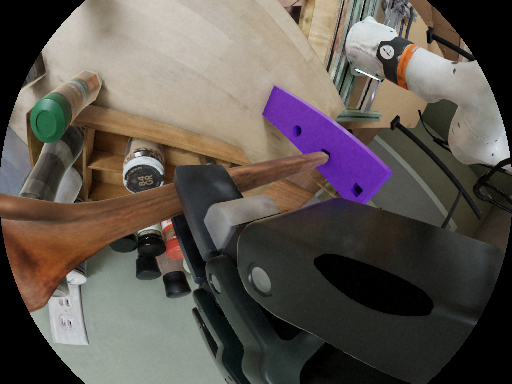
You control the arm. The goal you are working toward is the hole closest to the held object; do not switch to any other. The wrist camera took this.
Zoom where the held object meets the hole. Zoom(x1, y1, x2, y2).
zoom(280, 110, 380, 210)
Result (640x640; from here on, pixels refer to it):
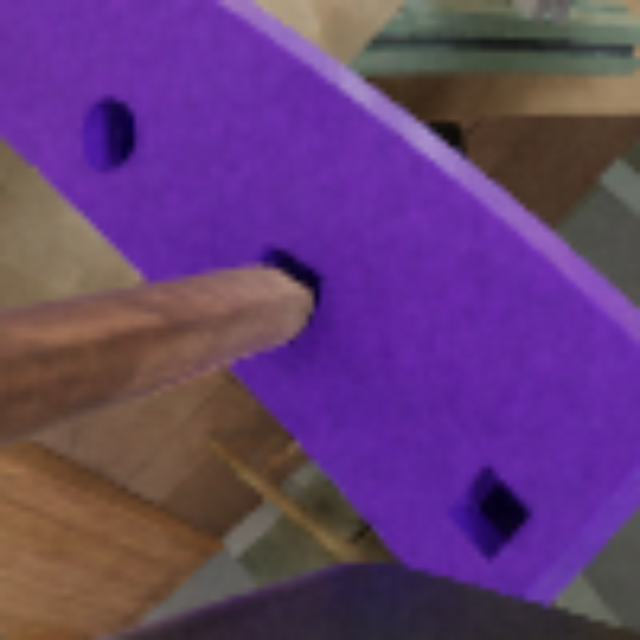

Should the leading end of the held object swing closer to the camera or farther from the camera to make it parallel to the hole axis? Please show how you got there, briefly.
Leading end at (277, 303)
50 mm back along its center line: (173, 327)
If it were straight, that would be at (93, 289)
The difference has a component of 71.2 px closer to the camera
At about 4.78 px/mm, that's 71.2 / 4.78 = 14.9 mm
Its tail end leans asin(14.9 / 50) = 17° that way, so its leading end points farther from the camera
Answer: Closer

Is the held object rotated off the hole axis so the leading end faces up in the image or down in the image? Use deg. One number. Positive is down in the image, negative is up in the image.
-5
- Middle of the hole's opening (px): (280, 294)
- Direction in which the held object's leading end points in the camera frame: [0.64, -0.24, 0.73]
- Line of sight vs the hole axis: 35°
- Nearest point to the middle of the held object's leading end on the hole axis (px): (274, 294)
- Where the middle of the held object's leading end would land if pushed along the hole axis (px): (282, 304)
